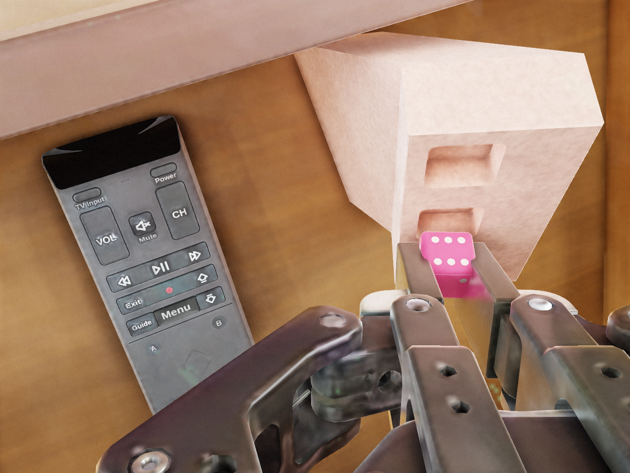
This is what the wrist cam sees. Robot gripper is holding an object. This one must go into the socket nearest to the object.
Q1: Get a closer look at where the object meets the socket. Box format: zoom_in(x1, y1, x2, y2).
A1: zoom_in(360, 150, 520, 310)
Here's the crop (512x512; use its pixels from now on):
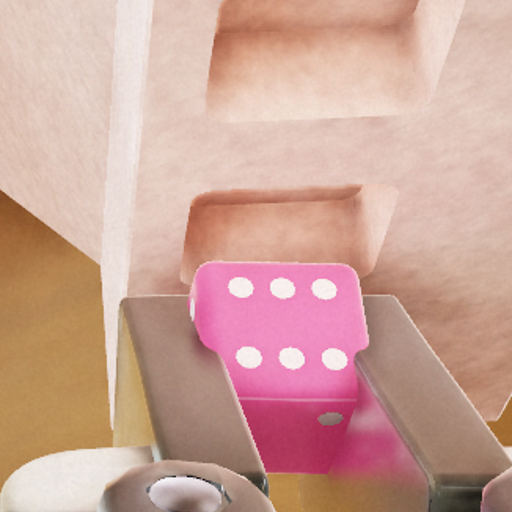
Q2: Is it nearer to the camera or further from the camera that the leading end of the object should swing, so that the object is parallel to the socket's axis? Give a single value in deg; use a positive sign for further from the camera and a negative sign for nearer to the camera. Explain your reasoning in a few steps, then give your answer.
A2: Leading end at [262, 301]
10 mm back along its center line: [274, 397]
If it were straight, that would be at [274, 404]
The difference has a component of 6.2 px nearer to the camera
At about 4.66 px/mm, that's 6.2 / 4.66 = 1.3 mm
Its back end leans asin(1.3 / 10) = 7° that way, so its leading end points further from the camera
Answer: -7
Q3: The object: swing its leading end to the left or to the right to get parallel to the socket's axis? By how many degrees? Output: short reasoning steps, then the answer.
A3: Leading end at [262, 301]
10 mm back along its center line: [274, 397]
If it were straight, that would be at [274, 404]
The difference has a component of 1.9 px to the right
At about 11.94 px/mm, that's 1.9 / 11.94 = 0.2 mm
Its back end leans asin(0.2 / 10) = 1° that way, so its leading end points to the left
Answer: 1° right
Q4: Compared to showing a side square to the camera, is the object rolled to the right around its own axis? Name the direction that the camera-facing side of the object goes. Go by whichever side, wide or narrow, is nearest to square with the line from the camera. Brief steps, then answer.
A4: Across its leading end, its midline runs from [183, 299] to [341, 302]
Square to the camera, that would run from [183, 310] to [343, 291]
So it's rolled about 15° to the right
Answer: yes
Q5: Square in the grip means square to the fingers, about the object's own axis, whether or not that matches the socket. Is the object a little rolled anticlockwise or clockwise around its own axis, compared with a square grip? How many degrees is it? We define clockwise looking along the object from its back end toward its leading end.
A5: 2° clockwise
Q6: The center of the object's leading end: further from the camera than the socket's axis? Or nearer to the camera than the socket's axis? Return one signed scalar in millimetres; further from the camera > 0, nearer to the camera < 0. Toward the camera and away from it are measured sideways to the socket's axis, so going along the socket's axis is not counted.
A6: 3.6
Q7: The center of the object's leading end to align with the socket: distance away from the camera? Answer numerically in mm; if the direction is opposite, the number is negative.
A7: -3.6
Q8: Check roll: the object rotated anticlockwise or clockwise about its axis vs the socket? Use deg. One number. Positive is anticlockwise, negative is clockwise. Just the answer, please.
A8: -5
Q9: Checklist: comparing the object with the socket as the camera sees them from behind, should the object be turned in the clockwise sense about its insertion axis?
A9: No
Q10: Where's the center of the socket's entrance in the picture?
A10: [284, 237]
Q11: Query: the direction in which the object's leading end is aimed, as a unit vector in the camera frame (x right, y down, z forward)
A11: [0.02, -0.81, 0.58]
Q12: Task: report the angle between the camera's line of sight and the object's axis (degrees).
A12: 56
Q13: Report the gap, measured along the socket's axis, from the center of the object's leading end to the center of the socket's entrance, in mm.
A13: 4.2
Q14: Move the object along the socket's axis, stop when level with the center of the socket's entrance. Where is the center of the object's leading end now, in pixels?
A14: [257, 259]
